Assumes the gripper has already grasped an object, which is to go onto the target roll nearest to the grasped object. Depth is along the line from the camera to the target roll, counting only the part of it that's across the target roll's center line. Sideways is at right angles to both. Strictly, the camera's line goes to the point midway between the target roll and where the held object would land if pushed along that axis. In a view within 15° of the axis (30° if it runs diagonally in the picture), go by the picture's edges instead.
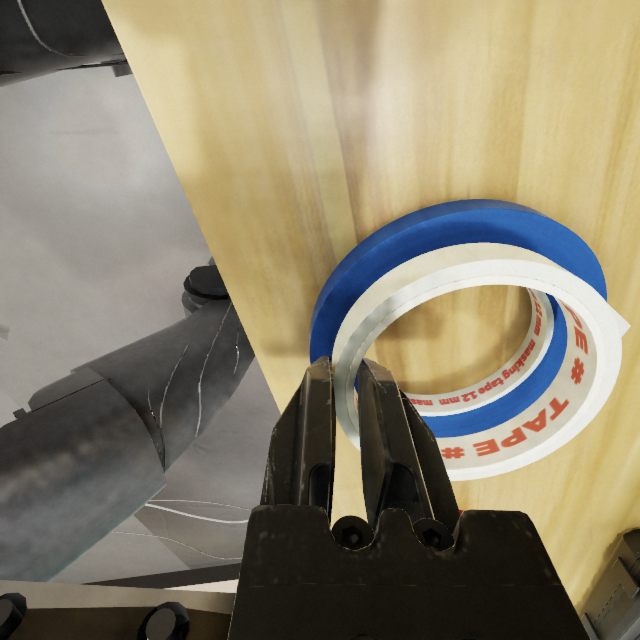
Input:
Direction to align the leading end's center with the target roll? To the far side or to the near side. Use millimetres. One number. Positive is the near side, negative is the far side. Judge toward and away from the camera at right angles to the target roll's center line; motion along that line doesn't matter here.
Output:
-10.1
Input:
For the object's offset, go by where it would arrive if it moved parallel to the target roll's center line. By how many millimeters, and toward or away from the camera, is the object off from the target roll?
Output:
10.1 mm toward the camera.
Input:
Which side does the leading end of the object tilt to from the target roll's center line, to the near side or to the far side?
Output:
far side
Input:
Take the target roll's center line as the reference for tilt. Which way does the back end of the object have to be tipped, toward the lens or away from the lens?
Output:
Away from the lens
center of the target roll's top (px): [452, 352]
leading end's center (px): [459, 361]
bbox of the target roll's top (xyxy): [309, 209, 608, 442]
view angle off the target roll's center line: 45°
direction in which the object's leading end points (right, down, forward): [0.02, -0.49, 0.87]
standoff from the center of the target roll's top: 15.8 mm
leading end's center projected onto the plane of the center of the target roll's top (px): [445, 335]
